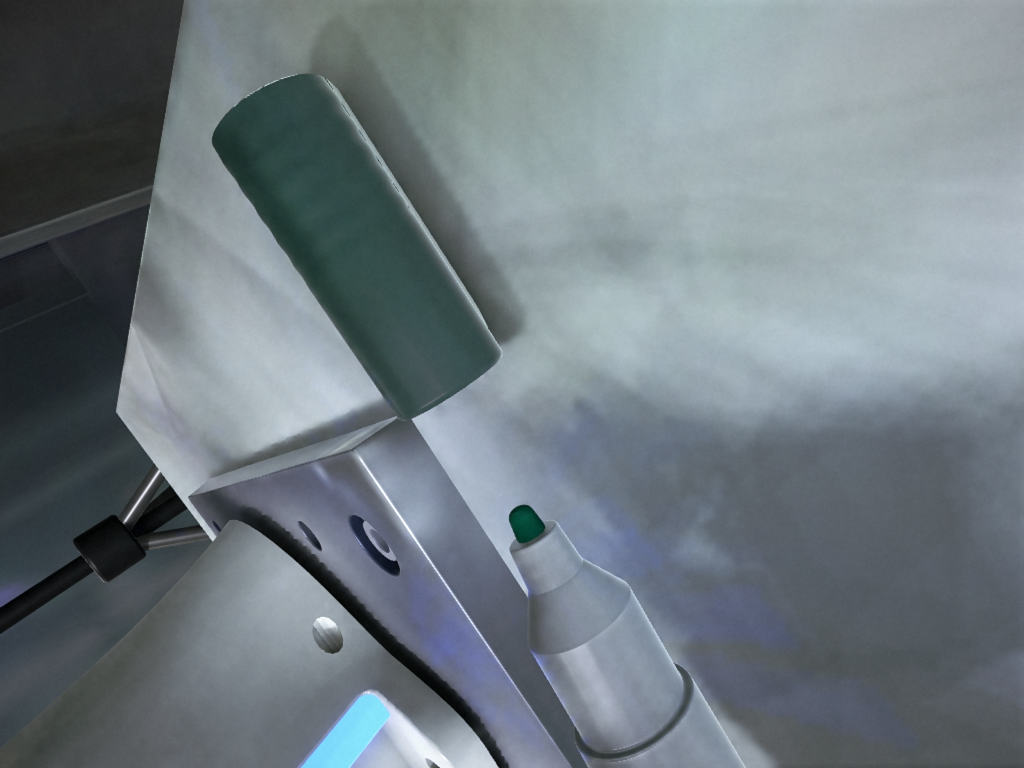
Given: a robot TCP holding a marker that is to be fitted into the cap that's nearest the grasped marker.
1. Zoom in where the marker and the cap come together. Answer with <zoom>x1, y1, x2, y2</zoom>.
<zoom>260, 290, 660, 690</zoom>
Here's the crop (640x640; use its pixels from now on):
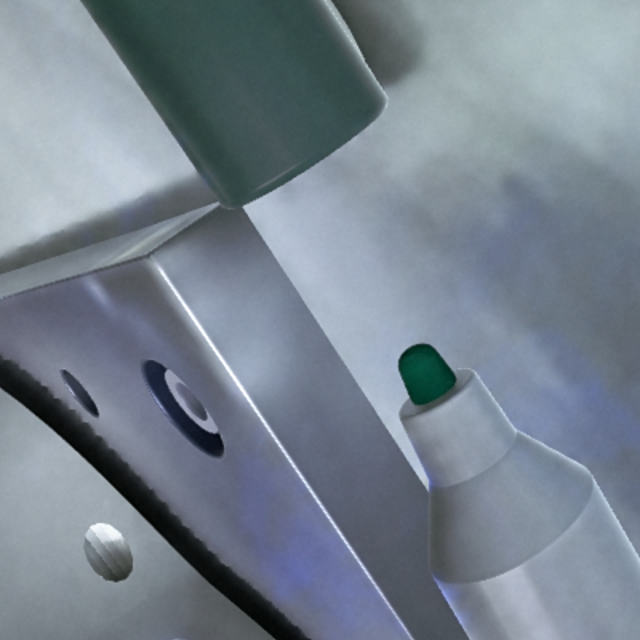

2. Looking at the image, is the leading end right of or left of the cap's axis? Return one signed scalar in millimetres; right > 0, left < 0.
-2

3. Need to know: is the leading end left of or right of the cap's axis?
Left

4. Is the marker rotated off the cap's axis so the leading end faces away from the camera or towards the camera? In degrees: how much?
Away, 5 degrees

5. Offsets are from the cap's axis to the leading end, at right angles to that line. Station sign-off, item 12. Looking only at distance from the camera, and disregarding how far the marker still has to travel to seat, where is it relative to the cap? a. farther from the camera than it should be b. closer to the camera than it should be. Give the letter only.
b

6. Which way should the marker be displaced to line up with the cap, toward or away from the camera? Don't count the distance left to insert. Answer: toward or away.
away

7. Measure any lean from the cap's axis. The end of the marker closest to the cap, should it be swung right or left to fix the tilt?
It should be swung left.

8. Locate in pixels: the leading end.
(410, 348)

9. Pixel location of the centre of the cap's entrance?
(307, 155)

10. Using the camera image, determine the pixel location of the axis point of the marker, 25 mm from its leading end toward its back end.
(563, 612)

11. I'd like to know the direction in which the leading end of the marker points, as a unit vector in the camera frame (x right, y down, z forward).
[-0.49, -0.87, -0.07]

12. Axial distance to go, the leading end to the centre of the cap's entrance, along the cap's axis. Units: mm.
16 mm

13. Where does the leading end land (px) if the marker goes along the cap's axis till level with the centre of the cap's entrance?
(297, 179)

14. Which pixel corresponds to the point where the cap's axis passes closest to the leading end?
(407, 305)

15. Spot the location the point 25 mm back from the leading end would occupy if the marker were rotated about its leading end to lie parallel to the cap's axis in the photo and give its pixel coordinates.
(571, 589)

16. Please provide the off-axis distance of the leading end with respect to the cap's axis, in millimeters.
10 mm
